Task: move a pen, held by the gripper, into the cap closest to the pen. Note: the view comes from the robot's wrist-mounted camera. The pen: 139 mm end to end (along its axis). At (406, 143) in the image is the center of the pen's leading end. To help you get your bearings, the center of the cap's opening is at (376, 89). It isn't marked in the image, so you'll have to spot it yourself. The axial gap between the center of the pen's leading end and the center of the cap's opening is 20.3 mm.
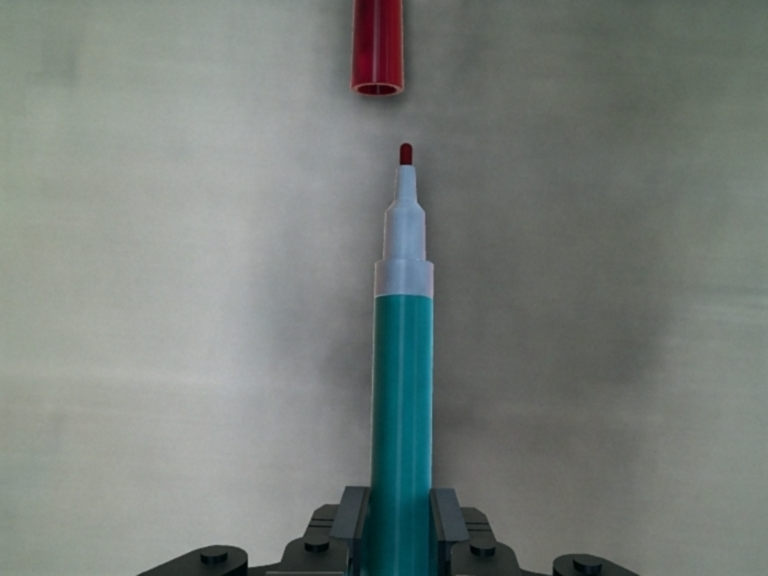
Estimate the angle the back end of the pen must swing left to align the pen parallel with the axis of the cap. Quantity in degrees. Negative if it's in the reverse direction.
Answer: -0.4
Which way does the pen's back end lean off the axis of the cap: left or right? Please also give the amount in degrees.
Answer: Left, 0.4°
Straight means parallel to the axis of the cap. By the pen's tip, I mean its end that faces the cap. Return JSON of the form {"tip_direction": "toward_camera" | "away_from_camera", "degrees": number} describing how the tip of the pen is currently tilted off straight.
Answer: {"tip_direction": "away_from_camera", "degrees": 12.1}
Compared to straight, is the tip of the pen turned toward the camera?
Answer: No
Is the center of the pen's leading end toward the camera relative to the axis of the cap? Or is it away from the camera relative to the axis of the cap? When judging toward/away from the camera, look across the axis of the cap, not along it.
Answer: Toward
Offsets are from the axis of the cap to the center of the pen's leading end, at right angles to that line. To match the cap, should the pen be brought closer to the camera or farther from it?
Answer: Farther
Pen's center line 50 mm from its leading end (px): (403, 321)
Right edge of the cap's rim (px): (396, 90)
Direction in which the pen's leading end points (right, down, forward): [0.02, -0.99, 0.14]
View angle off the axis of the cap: 76.0°
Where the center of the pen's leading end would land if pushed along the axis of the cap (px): (407, 70)
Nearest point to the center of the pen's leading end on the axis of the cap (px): (376, 155)
